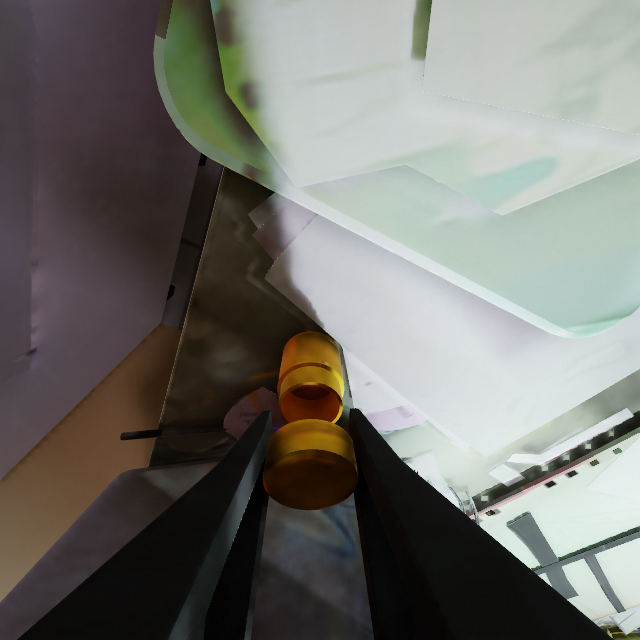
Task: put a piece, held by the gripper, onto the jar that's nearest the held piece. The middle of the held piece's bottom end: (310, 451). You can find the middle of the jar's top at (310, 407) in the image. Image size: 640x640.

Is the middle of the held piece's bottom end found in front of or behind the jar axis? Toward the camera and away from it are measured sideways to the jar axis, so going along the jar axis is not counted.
behind
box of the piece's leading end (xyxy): [267, 419, 353, 479]
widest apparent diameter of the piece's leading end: 87 px
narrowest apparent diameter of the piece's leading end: 60 px
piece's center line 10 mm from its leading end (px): (310, 479)
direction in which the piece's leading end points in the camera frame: [-0.03, -0.45, 0.89]
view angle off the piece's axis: 51°
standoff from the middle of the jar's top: 17.4 mm
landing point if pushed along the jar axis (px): (311, 412)
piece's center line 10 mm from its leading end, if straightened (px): (310, 479)
